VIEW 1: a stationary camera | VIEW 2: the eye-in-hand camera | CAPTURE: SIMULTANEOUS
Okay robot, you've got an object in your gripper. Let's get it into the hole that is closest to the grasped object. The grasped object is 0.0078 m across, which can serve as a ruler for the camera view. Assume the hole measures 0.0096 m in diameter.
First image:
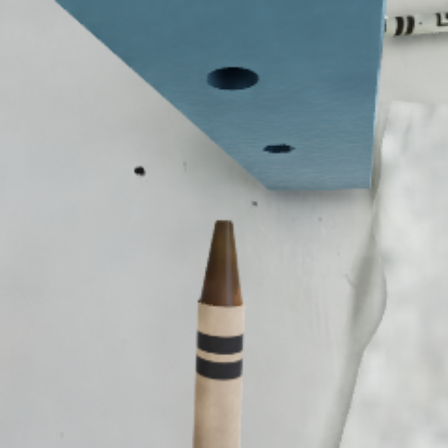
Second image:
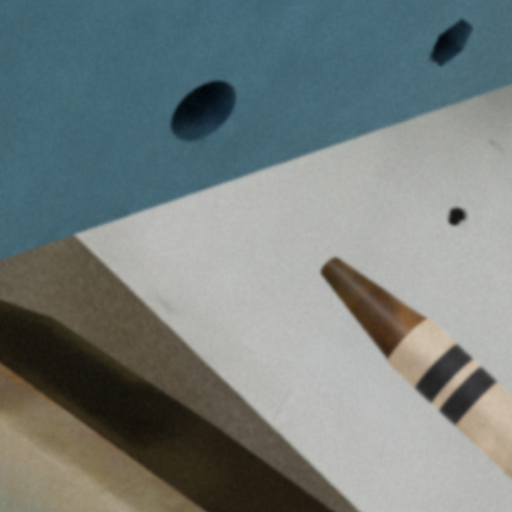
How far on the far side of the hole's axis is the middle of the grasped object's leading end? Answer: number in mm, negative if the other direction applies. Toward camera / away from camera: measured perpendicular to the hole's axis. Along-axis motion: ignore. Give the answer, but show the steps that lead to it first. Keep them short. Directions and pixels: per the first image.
The first image: leading end at x=224, y=220, hole at x=231, y=79
The second image: leading end at x=327, y=264, hole at x=204, y=111
Let g be the gap along the axis, d the offset away from the first image's camera, and s the offset to the right in the first image
s ≈ -0.4 mm
In the first image it looks 22.8 mm out along the axis: 0.91 g + 0.42 d = 22.8
In the second image it looks -1.6 mm across the axis (right is positive): 0.55 d + 0.83 s = -1.6
Solving: g = 26.1 mm, d = -2.3 mm
Answer: -2.3

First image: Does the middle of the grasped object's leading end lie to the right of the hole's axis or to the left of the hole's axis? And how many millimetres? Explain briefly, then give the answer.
Leading end at x=224, y=220, hole at x=231, y=79
Gap along the axis ≈ 26.1 mm
Pushed straight in, it lands at x=229, y=74
Its miss has a component of 2.5 px to the left
Scale that way ≈ 5.63 px/mm
Offset = 2.5 / 5.63 = 0.4 mm
Answer: left, 0.4 mm

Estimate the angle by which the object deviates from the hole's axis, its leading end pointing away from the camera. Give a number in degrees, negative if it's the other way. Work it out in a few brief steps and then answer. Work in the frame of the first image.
Leading end at x=224, y=220
30 mm back along its center line: x=217, y=399
If it were straight, that would be at x=216, y=408
The difference has a component of 7.4 px further from the camera
At about 1.96 px/mm, that's 7.4 / 1.96 = 3.8 mm
Its tail end leans asin(3.8 / 30) = 7° that way, so its leading end points nearer to the camera
Answer: -7
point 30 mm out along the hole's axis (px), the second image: x=361, y=282
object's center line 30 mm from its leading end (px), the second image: x=504, y=430
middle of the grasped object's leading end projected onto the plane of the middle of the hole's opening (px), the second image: x=189, y=114

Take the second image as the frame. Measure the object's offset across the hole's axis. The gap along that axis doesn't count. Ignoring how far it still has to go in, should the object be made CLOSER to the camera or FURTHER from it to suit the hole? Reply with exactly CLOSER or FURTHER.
FURTHER

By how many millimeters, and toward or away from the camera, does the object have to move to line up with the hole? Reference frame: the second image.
1.6 mm away from the camera.
